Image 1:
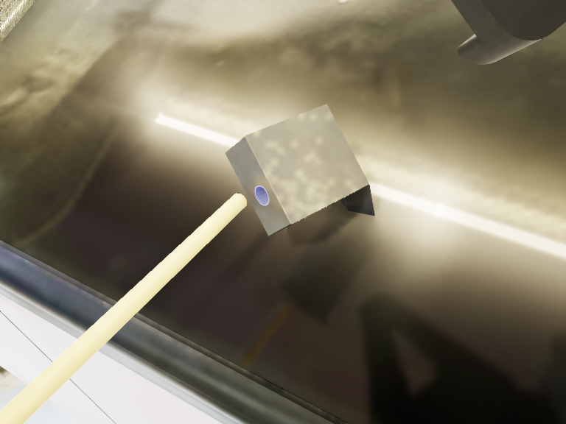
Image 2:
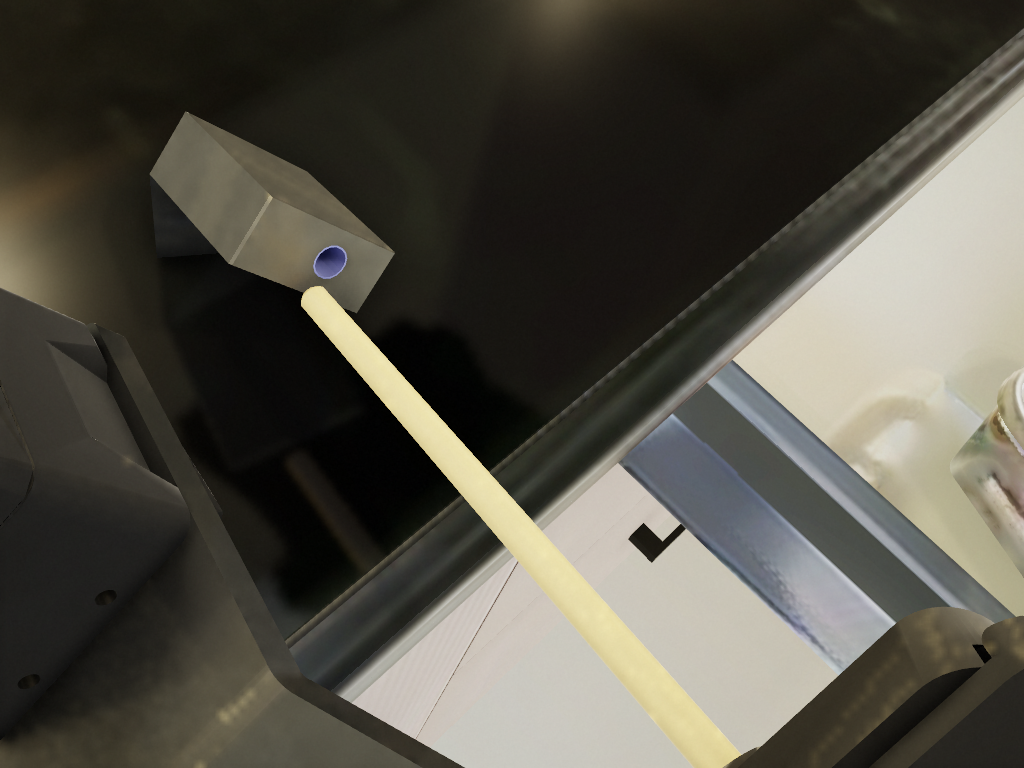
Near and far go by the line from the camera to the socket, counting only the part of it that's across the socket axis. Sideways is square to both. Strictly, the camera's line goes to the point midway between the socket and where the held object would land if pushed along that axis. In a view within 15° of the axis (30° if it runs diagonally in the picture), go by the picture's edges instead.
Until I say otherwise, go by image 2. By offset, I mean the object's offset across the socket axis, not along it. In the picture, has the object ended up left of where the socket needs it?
Yes
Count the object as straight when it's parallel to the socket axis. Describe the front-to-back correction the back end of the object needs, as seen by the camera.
Leaning toward the camera
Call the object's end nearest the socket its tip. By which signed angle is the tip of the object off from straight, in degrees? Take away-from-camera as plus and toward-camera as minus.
-18°
